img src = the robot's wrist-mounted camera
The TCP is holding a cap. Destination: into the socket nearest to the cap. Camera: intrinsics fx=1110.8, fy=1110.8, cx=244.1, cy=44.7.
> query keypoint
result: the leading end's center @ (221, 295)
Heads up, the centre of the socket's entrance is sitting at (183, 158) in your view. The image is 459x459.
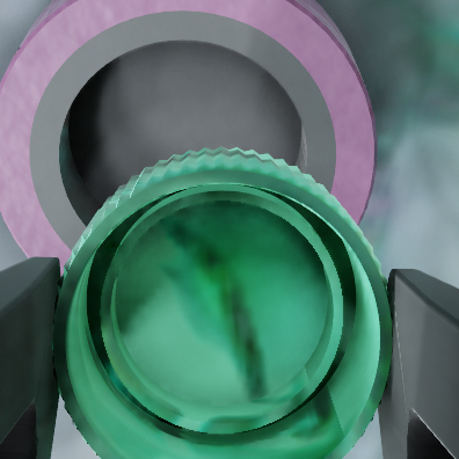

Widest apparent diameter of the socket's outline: 248 px
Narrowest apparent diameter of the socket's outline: 229 px
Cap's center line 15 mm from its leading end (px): (223, 333)
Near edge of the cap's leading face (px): (226, 145)
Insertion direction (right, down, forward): [-0.03, -0.29, 0.96]
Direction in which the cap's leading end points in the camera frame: [-0.03, -0.01, 1.00]
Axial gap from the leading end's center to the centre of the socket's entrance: 3.75 cm
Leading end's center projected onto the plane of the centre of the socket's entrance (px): (220, 158)
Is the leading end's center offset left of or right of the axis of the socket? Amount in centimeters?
Right, 0.50 cm
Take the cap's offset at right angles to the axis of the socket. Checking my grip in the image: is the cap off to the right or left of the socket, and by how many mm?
Right, 5.0 mm
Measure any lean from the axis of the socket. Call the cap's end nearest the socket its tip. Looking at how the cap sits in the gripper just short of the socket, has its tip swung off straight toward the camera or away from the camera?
Its tip has swung 16° away from the camera.
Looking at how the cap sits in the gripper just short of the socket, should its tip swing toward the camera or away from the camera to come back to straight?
Its tip should swing 16° toward the camera.
